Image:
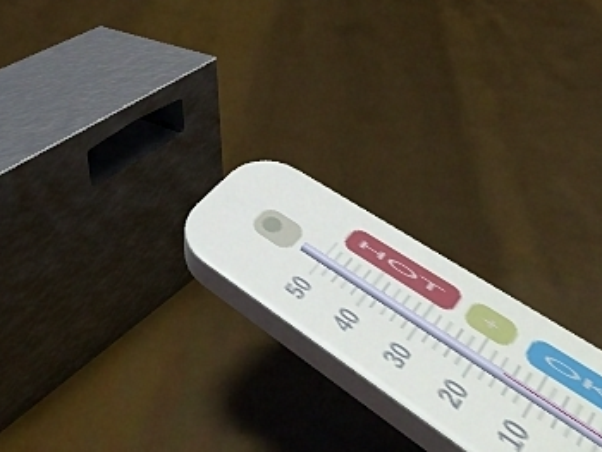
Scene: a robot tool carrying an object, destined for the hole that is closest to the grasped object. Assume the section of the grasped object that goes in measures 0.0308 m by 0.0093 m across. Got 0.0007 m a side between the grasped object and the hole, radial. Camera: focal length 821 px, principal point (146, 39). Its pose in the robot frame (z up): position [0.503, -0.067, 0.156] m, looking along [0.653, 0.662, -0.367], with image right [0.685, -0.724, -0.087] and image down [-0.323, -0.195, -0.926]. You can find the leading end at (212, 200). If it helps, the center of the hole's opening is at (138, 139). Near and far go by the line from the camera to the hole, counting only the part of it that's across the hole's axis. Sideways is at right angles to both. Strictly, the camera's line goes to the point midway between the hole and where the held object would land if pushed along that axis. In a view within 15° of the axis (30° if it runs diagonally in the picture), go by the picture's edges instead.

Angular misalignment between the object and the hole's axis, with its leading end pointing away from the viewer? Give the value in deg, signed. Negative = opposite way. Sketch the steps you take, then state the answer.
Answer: If it were straight, the object would be seen about 56° from end-on
It's seen about 67° from end-on
Its back end leans 67 - 56 = 11° away from the viewer, so its leading end points toward the viewer
So: -11

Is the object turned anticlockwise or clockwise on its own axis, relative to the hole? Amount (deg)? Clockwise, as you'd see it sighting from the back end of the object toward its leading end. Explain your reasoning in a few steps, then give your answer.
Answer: Across its leading end, its midline runs from (179, 231) to (243, 170)
Matched to the hole, that would run from (180, 224) to (243, 177)
So it's rolled about 11° anticlockwise
So: Anticlockwise, 11°

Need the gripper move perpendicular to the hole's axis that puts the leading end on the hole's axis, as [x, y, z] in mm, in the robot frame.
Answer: [7.8, 0.0, 1.8]

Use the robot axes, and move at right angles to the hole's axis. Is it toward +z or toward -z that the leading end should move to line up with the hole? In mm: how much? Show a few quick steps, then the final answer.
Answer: Move toward the bottom of the picture ≈ -6.3 mm, along [-0.64, 0.00, -0.77]
Move away from the viewer ≈ 4.9 mm, along [0.77, 0.00, -0.64]
z: -6.3 × -0.77 + 4.9 × -0.64 = 1.7 mm
So: +z, 1.7 mm

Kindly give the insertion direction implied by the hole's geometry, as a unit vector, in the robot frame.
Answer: [0.00, 1.00, 0.00]

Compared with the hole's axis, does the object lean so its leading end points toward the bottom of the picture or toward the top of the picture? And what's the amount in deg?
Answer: Up, 10°

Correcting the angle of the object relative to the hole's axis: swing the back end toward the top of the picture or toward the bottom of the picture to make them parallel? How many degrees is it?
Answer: Up, 10°

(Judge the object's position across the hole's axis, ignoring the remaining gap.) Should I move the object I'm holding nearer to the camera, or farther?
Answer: I should move it farther.

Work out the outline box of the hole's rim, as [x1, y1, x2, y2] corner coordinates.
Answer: [87, 101, 184, 183]

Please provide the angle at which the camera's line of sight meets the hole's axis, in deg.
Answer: 50°

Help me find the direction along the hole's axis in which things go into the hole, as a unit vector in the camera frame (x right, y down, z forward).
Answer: [-0.72, -0.19, 0.66]

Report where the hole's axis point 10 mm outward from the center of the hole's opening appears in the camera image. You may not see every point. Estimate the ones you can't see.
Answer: (170, 151)

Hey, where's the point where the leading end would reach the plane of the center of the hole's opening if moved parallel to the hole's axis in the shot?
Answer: (116, 159)

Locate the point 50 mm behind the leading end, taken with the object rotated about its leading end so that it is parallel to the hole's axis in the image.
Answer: (445, 296)
